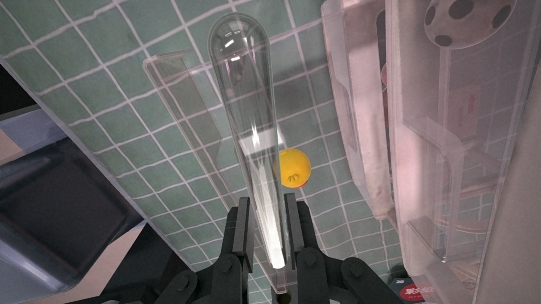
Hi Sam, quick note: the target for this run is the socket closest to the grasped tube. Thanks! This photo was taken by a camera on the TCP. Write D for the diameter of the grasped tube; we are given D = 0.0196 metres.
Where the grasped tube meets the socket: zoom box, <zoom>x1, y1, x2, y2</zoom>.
<zoom>230, 184, 350, 304</zoom>
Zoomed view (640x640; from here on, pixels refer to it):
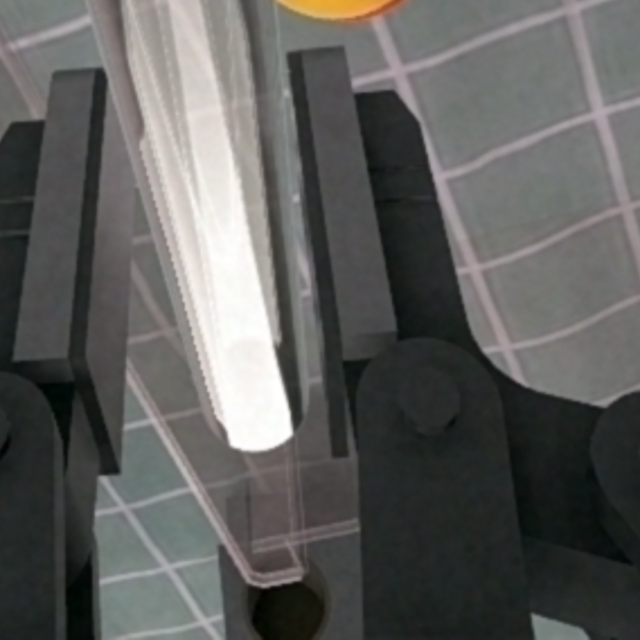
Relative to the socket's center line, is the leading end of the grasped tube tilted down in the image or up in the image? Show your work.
Leading end at (254, 392)
50 mm back along its center line: (233, 274)
If it were straight, that would be at (233, 255)
The difference has a component of 18.6 px down in the image
At about 6.61 px/mm, that's 18.6 / 6.61 = 2.8 mm
Its back end leans asin(2.8 / 50) = 3° that way, so its leading end points up in the image
Answer: Up
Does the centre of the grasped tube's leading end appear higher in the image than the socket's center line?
No
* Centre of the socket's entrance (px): (285, 601)
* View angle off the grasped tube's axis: 18°
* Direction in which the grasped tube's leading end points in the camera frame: [0.09, 0.70, 0.71]
